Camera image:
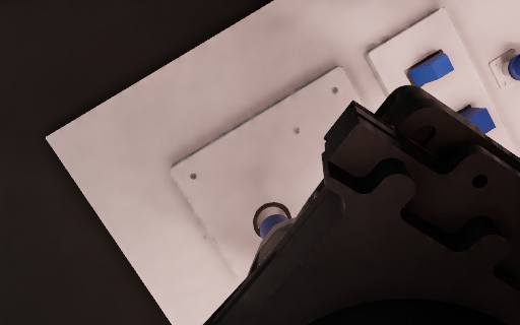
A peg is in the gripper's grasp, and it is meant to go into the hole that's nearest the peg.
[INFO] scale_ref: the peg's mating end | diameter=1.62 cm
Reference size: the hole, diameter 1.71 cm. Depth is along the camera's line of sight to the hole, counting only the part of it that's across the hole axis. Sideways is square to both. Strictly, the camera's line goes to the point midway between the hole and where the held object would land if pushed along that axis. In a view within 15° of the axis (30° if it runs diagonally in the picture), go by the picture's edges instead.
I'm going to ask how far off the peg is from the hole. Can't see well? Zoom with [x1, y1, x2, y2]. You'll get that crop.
[220, 150, 330, 260]
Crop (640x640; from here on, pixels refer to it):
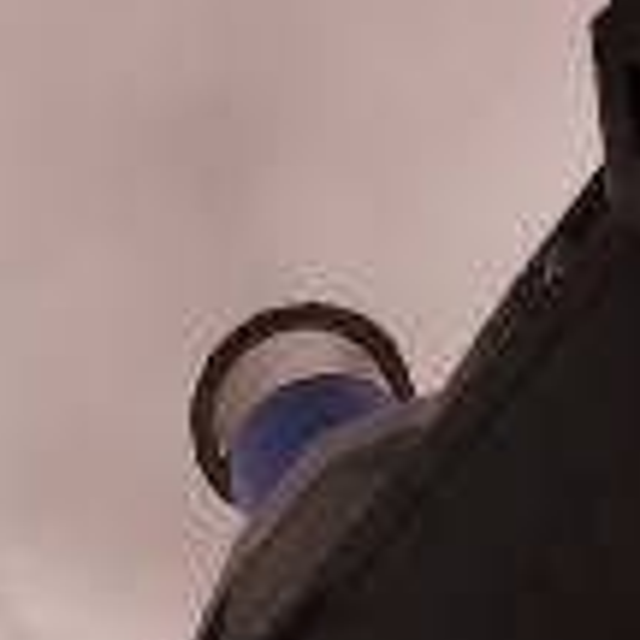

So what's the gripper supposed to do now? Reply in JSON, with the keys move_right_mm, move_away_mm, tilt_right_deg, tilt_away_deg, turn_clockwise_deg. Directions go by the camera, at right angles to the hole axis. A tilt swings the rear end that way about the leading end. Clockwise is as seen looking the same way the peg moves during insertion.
{"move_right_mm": 0.2, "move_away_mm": 4.5, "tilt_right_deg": 1, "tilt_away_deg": -4, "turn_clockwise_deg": 0}

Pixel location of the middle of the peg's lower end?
[325, 464]

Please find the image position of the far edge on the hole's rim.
[343, 495]

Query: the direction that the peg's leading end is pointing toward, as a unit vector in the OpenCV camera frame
[-0.12, -0.18, 0.98]

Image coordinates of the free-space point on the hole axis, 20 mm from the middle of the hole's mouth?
[332, 472]

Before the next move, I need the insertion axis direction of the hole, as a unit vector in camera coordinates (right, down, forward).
[-0.10, -0.12, 0.99]

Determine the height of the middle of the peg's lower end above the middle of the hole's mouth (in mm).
31.8 mm

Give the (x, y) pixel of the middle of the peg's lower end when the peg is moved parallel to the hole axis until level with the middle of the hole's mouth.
[281, 377]
